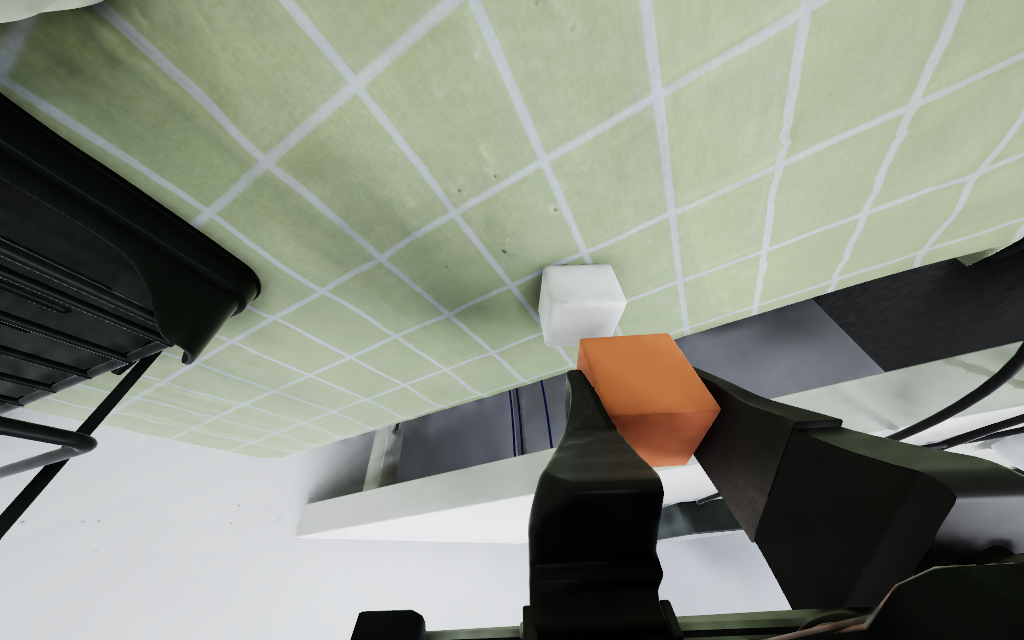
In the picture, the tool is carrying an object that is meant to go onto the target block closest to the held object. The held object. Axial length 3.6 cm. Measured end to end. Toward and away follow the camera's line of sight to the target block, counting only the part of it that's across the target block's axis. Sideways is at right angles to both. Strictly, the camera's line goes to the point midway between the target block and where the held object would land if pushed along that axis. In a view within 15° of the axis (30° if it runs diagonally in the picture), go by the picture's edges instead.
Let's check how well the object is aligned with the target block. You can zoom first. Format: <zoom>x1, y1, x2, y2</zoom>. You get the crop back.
<zoom>510, 230, 740, 460</zoom>
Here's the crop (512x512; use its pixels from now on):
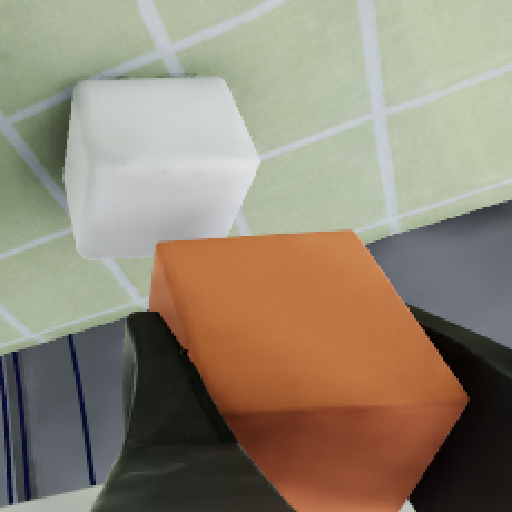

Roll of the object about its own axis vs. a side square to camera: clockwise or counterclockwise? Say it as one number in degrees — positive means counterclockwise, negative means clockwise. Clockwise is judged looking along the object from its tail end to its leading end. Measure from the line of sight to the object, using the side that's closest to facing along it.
-24

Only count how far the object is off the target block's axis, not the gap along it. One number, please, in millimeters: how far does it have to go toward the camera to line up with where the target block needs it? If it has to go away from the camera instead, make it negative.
+5 mm

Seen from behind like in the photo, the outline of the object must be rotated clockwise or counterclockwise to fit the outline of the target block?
clockwise

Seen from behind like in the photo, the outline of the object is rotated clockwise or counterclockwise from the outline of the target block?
counterclockwise

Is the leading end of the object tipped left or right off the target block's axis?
left

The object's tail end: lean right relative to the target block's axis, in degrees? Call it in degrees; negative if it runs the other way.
+2

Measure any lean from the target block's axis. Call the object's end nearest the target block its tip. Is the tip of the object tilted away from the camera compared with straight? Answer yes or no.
yes

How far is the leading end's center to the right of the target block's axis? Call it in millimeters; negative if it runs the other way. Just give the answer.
+9

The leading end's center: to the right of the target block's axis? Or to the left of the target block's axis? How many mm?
9 mm right

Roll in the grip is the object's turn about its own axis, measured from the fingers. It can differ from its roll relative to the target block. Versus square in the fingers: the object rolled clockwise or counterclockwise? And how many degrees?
2° counterclockwise

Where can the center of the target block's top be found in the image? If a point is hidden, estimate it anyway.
x=164, y=218

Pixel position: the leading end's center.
x=238, y=301

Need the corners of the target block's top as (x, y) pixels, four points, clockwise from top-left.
x=97, y=171, x=264, y=164, x=220, y=257, x=79, y=264

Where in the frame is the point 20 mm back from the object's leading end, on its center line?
x=275, y=389

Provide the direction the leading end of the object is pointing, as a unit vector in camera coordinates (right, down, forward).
[-0.03, -0.62, 0.79]

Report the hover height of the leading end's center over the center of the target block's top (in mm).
20

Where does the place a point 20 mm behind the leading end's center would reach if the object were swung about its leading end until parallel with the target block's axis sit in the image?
x=272, y=401

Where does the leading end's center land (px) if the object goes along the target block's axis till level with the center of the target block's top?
x=209, y=219
